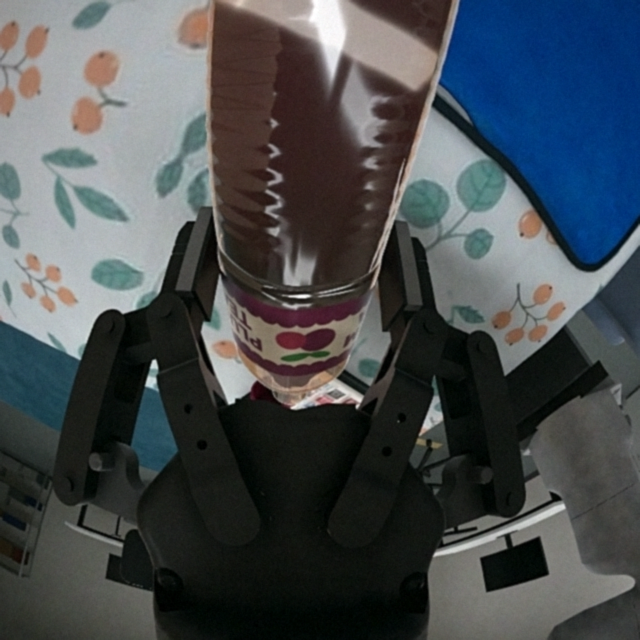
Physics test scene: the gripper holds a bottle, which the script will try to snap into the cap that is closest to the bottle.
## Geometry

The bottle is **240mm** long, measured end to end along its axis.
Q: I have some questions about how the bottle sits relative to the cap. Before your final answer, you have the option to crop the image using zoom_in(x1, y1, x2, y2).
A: zoom_in(180, 260, 380, 460)
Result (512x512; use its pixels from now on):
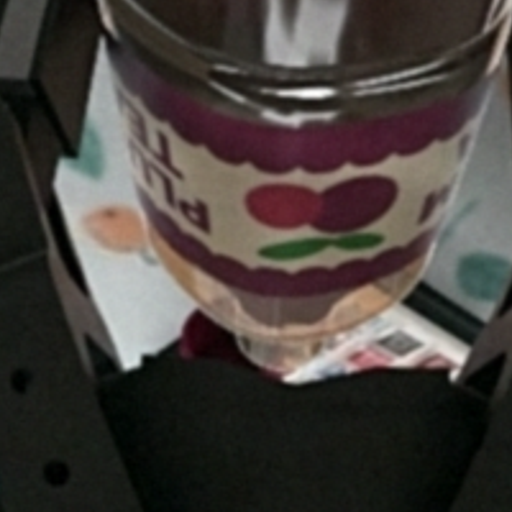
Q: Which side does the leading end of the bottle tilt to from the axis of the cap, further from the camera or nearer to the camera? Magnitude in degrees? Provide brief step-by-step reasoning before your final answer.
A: Leading end at (282,328)
50 mm back along its center line: (288,232)
If it were straight, that would be at (292,196)
The difference has a component of 32.2 px nearer to the camera
At about 3.1 px/mm, that's 32.2 / 3.1 = 10.4 mm
Its tail end leans asin(10.4 / 50) = 12° that way, so its leading end points further from the camera
So: 12° further
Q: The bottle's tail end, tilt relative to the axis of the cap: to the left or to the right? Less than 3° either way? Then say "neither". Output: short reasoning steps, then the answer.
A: Leading end at (282,328)
50 mm back along its center line: (288,232)
If it were straight, that would be at (292,196)
The difference has a component of 3.0 px to the left
At about 4.42 px/mm, that's 3.0 / 4.42 = 0.7 mm
Its tail end leans asin(0.7 / 50) = 1° that way, so its leading end points to the right
So: neither
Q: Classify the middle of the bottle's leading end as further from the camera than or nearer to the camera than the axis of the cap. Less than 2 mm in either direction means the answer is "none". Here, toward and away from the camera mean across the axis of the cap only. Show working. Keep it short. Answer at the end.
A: Leading end at (282,328), cap at (233,337)
Gap along the axis ≈ 10.6 mm
Pushed straight in, it lands at (280,350)
Its miss has a component of 11.3 px nearer to the camera
Scale that way ≈ 2.8 px/mm
Offset = 11.3 / 2.8 = 4.0 mm
So: Nearer
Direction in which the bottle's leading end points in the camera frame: [-0.11, 0.61, 0.78]
